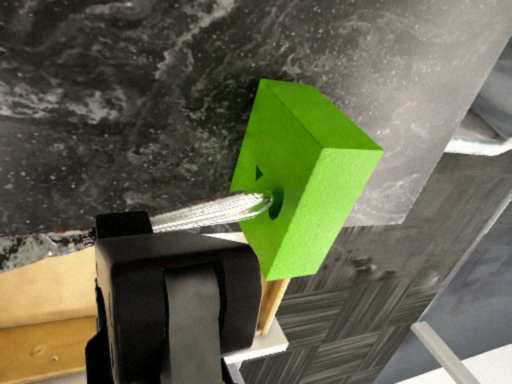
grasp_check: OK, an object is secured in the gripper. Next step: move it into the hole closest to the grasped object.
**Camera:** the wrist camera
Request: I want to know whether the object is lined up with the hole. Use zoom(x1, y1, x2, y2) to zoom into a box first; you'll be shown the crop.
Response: zoom(140, 110, 300, 270)
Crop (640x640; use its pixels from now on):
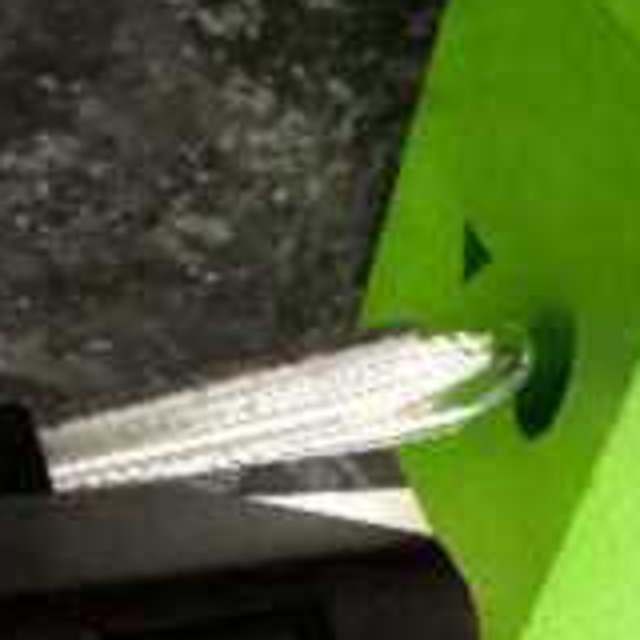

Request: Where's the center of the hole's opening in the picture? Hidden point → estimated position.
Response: (543, 371)

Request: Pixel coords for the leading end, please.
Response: (528, 356)

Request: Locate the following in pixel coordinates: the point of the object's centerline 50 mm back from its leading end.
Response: (224, 411)

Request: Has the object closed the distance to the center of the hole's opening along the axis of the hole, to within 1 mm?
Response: Yes

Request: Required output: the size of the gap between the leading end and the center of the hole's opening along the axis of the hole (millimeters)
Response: 1 mm

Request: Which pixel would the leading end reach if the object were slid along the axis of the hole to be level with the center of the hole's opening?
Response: (531, 356)

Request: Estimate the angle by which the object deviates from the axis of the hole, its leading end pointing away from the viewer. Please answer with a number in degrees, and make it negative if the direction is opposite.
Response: 8

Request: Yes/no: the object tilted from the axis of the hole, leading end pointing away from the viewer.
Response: Yes

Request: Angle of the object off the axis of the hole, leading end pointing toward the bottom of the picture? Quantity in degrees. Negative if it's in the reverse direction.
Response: -7

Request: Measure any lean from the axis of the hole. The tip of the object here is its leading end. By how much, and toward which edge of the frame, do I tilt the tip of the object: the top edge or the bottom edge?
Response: 7° toward the bottom edge

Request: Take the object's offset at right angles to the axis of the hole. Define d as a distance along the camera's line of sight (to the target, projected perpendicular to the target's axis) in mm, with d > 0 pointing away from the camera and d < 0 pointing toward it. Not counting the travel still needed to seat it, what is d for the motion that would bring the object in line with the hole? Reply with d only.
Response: -4

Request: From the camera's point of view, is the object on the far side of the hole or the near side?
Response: The far side
